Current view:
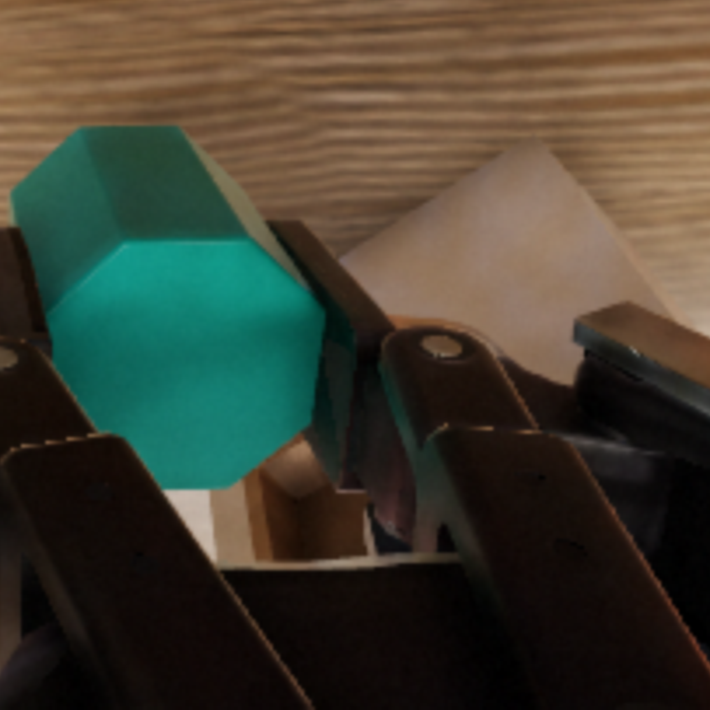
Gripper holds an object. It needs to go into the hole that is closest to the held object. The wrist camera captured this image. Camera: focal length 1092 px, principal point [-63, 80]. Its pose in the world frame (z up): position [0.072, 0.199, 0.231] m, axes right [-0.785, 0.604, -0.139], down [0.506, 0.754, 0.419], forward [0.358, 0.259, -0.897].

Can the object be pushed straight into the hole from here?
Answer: Not yet. Turn the object 11° clockwise, as seen from its tail end. Move the object 2.4 mm away from the viewer. Then guide it straight in.
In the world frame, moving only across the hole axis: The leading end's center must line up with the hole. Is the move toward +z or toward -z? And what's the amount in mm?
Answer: -z, 2.1 mm
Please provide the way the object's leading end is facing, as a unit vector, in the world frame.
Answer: [-0.14, 0.99, -0.03]
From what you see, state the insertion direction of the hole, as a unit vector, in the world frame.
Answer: [-0.14, 0.99, 0.00]
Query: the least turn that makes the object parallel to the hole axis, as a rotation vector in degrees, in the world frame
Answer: [2, 0, 0]
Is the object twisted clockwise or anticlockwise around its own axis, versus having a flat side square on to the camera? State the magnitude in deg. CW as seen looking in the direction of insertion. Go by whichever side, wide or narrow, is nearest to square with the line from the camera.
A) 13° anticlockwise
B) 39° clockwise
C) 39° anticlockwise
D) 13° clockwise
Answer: D
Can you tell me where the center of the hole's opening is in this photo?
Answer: [376, 510]
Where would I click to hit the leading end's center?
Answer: [231, 370]
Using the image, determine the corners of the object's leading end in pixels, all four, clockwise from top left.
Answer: [157, 336], [240, 266], [328, 413], [220, 498]
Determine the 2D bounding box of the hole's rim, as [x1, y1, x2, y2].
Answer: [257, 357, 540, 686]
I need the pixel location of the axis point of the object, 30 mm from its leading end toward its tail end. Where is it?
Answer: [95, 244]
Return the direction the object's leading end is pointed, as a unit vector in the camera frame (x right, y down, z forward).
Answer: [0.71, 0.66, 0.23]
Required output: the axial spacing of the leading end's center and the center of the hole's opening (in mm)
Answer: 37.2 mm
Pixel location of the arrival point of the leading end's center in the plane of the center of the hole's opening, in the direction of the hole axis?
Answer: [385, 517]
